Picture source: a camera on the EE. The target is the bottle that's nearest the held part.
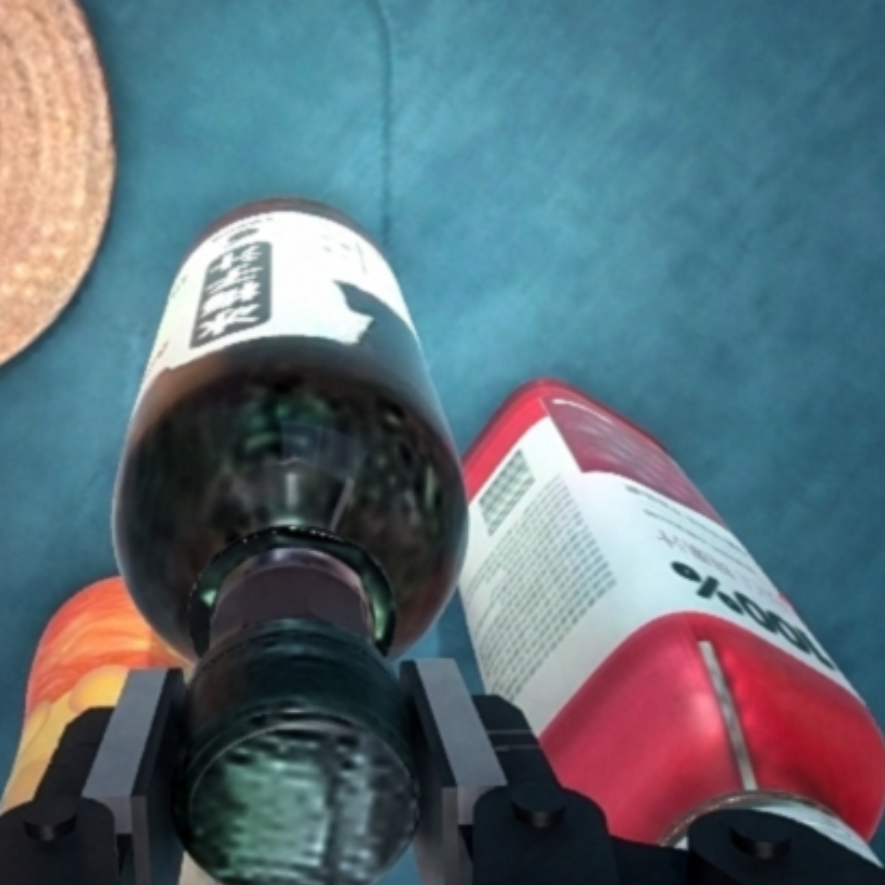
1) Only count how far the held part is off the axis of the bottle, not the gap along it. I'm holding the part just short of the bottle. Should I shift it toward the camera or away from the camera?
I should shift it away from the camera.
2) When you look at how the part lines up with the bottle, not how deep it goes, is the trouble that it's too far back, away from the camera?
No
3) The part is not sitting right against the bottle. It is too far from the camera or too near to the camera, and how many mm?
Too near to the camera, by 3.2 mm.
